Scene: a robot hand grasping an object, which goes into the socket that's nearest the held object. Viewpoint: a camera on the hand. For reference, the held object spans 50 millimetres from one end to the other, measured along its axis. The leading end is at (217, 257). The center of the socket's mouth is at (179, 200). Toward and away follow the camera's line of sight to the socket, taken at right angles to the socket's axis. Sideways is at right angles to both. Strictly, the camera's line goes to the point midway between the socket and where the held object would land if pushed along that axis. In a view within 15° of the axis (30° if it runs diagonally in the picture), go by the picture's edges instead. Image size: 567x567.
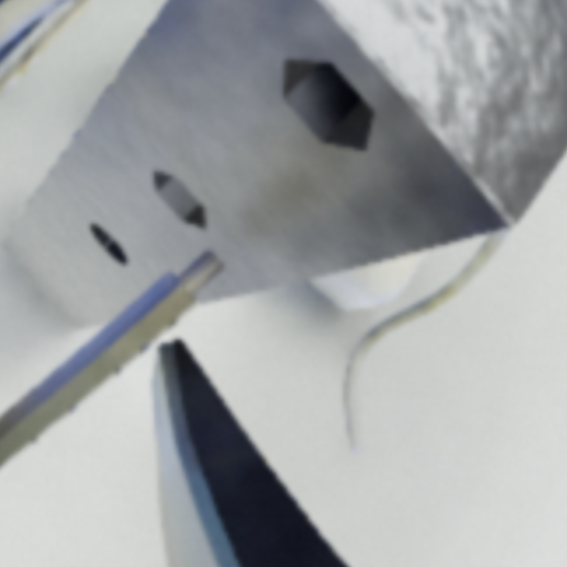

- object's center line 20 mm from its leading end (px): (87, 371)
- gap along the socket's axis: 2 mm
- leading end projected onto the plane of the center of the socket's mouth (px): (230, 244)
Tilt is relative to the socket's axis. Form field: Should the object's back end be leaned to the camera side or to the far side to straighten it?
The back end should be leaned 18° to the camera side.
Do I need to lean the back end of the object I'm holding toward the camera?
Yes.
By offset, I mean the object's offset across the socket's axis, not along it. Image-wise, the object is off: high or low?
Low
